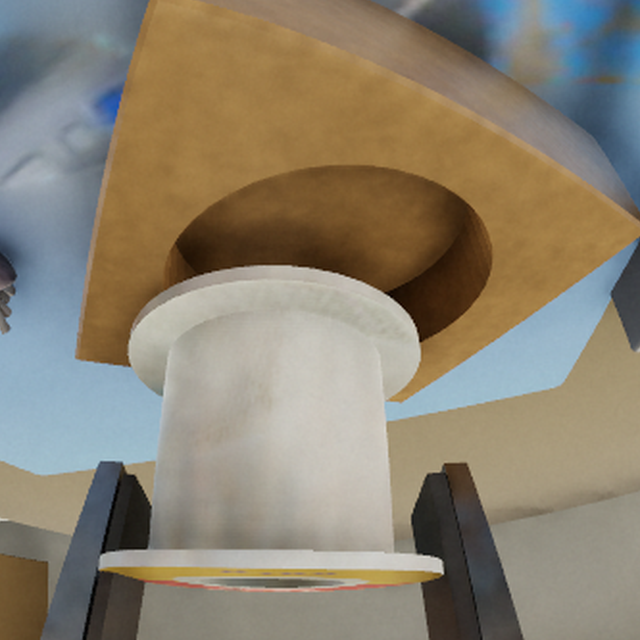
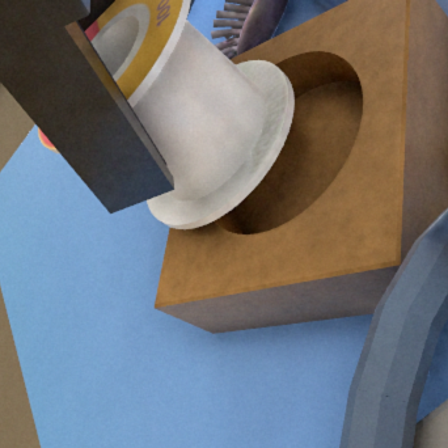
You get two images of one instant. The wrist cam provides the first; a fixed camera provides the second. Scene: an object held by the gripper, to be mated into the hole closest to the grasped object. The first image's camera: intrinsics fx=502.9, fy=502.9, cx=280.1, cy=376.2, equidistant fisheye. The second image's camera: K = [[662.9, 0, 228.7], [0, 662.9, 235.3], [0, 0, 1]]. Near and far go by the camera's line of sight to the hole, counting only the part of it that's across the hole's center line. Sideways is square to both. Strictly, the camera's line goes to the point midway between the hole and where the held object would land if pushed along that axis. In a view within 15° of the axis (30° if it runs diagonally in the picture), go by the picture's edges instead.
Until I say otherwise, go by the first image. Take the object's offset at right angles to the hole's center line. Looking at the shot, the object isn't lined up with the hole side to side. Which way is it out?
Left

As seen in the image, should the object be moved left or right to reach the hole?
Right

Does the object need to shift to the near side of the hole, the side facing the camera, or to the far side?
near

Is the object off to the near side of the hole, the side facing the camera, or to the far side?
far

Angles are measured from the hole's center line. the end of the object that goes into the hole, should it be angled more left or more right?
left

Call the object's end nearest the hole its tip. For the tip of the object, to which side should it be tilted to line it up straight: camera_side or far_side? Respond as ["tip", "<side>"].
["tip", "camera_side"]

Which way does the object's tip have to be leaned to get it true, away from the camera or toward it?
Toward
